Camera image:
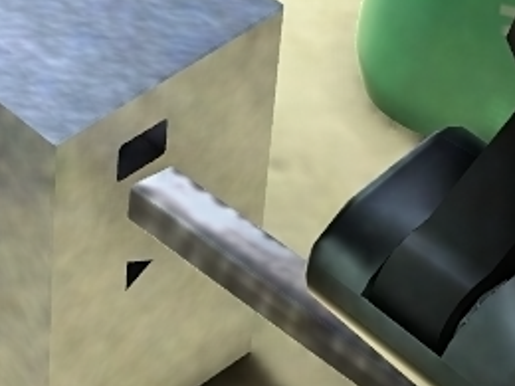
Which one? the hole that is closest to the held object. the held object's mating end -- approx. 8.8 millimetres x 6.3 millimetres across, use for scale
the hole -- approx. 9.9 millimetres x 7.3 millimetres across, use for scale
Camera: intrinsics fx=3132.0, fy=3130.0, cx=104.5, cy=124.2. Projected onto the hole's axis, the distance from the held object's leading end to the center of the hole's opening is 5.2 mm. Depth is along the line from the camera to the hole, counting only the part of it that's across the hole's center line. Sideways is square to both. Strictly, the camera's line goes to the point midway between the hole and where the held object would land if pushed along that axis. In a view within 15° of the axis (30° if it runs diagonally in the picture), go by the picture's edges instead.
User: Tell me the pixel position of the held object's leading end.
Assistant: (148, 190)

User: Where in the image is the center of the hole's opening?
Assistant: (142, 150)

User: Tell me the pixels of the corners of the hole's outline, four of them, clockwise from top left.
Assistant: (118, 147), (167, 117), (165, 153), (116, 183)

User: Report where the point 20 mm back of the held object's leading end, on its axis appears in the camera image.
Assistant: (244, 260)

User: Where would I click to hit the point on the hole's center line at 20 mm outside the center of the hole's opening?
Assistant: (237, 223)

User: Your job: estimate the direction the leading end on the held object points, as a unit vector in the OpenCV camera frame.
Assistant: [-0.67, -0.48, 0.56]

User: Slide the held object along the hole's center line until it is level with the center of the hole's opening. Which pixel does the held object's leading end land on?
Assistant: (124, 172)

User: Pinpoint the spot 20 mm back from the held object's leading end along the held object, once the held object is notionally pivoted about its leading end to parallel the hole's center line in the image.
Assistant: (244, 265)

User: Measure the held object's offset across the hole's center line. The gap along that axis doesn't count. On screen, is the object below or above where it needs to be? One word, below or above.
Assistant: below

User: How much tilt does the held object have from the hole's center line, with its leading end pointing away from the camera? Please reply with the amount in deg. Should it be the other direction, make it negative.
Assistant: +2.7
